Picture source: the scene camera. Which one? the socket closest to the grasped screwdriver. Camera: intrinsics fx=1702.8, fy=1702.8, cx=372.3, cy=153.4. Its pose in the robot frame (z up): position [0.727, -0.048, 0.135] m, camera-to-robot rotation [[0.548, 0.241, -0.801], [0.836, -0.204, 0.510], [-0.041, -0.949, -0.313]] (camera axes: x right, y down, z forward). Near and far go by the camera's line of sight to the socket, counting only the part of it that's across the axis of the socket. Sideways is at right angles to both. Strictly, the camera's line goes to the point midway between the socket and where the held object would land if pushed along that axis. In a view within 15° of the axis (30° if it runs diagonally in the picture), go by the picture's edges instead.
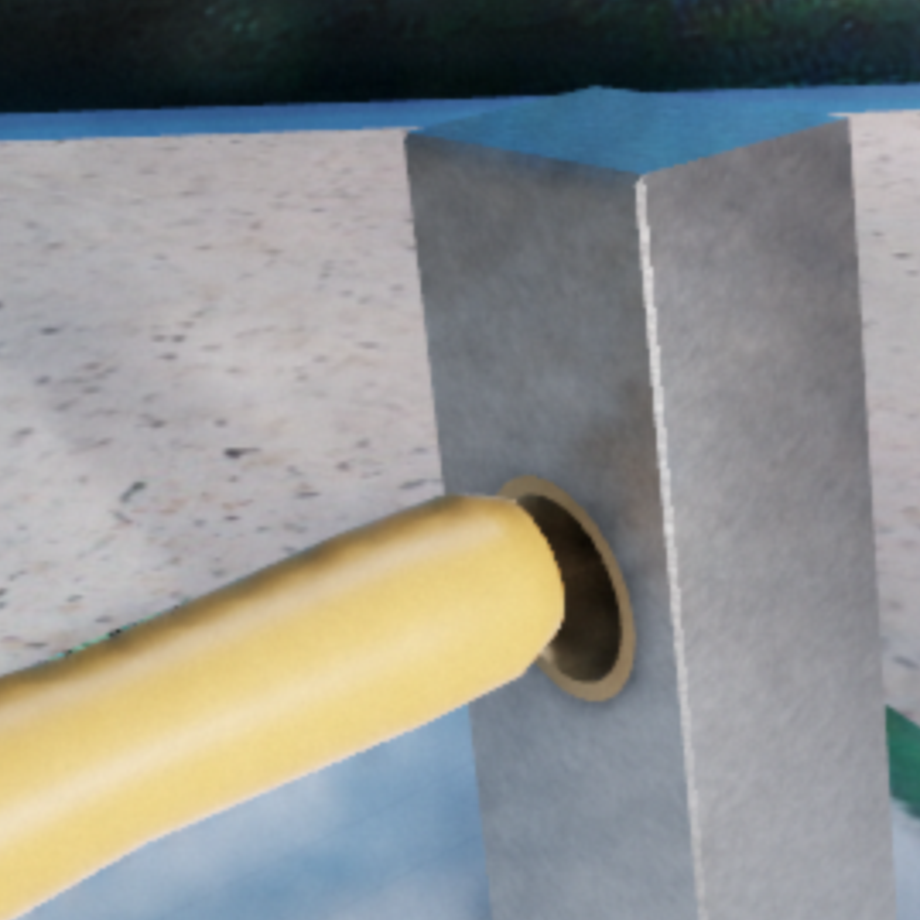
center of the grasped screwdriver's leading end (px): (529, 562)
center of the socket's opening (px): (557, 587)
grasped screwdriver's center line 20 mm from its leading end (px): (302, 661)
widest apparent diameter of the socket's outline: 200 px
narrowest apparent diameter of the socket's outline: 102 px
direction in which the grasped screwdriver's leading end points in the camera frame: [0.85, -0.24, 0.47]
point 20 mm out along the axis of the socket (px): (348, 677)
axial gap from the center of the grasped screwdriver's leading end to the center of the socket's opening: 5.3 mm
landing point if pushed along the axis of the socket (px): (583, 540)
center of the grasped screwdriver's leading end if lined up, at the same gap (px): (504, 610)

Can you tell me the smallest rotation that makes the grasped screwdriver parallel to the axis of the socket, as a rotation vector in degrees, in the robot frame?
[-3, 0, 2]

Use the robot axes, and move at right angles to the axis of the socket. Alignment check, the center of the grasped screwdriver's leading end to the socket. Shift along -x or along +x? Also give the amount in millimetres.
3.2 mm -x

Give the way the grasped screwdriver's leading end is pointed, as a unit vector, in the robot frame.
[0.03, 1.00, 0.05]

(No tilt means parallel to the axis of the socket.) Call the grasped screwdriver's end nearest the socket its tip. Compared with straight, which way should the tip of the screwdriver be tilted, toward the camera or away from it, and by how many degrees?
Away from the camera, 3°

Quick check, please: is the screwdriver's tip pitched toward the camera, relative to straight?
Yes

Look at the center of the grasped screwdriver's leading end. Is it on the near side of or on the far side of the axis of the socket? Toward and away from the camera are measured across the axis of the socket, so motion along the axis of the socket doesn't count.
near side

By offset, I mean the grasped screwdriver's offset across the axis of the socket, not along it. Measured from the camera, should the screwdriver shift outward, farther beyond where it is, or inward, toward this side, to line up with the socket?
Outward

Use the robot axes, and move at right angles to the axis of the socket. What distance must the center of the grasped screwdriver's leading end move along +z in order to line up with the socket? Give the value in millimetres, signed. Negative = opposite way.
-5.9

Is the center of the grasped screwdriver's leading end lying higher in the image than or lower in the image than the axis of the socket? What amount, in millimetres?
2.6 mm higher

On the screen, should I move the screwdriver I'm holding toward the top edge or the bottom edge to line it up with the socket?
bottom
